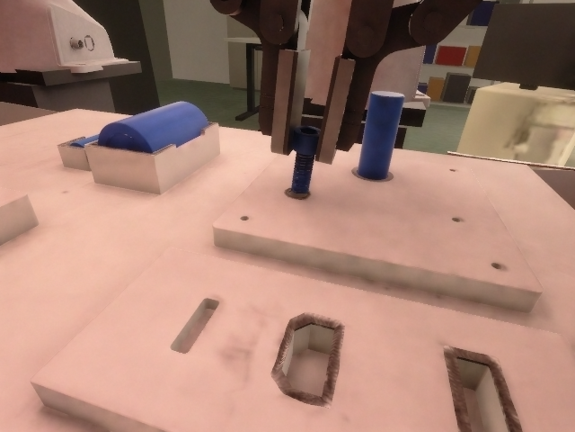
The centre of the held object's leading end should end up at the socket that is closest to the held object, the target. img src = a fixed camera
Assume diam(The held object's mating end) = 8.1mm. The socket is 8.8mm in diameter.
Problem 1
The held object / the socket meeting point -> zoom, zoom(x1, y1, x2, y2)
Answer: zoom(260, 120, 360, 220)
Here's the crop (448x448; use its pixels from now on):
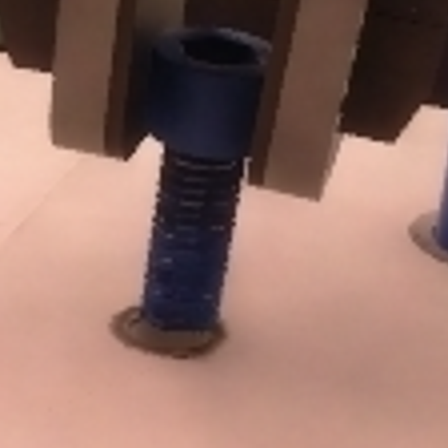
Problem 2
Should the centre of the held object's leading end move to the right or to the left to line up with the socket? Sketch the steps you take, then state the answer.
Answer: Bottom at (178,316), socket at (171,329)
Gap along the axis ≈ 1.8 mm
Pushed straight in, it lands at (177,332)
Its miss has a component of 6.7 px to the right
Scale that way ≈ 9.68 px/mm
Offset = 6.7 / 9.68 = 0.7 mm
Answer: Left
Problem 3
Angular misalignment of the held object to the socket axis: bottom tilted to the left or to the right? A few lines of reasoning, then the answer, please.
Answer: Bottom at (178,316)
20 mm back along its center line: (207,132)
If it were straight, that would be at (192,124)
The difference has a component of 15.8 px to the right
At about 10.55 px/mm, that's 15.8 / 10.55 = 1.5 mm
Its rear end leans asin(1.5 / 20) = 4° that way, so its bottom points to the left
Answer: Left
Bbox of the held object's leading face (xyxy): [139, 295, 218, 337]
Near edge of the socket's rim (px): (169,349)
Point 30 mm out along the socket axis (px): (191,36)
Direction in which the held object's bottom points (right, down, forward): [-0.11, 0.81, 0.58]
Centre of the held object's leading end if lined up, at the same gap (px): (172,313)
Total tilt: 6°
